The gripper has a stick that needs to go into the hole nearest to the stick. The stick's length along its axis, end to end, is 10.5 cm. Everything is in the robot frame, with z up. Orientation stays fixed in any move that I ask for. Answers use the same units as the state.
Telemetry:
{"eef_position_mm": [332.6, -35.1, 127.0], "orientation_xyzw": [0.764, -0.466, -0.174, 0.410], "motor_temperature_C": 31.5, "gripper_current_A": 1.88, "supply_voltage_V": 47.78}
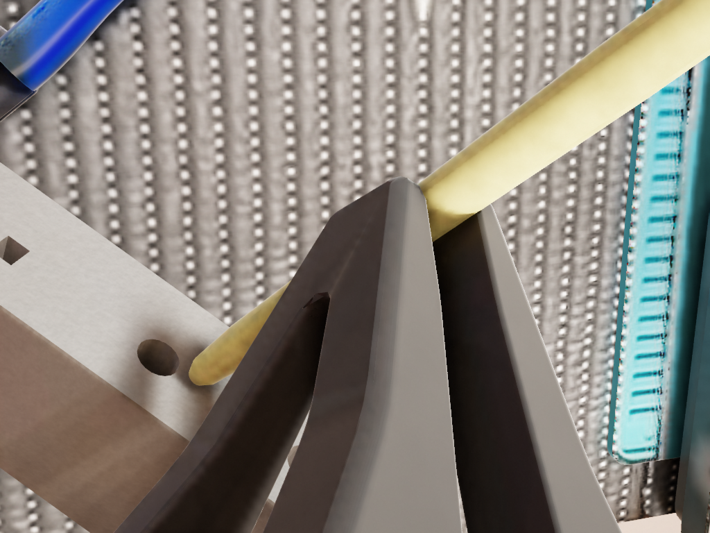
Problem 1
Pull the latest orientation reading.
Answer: [0.764, -0.466, -0.174, 0.410]
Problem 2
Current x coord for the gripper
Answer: 332.6 mm
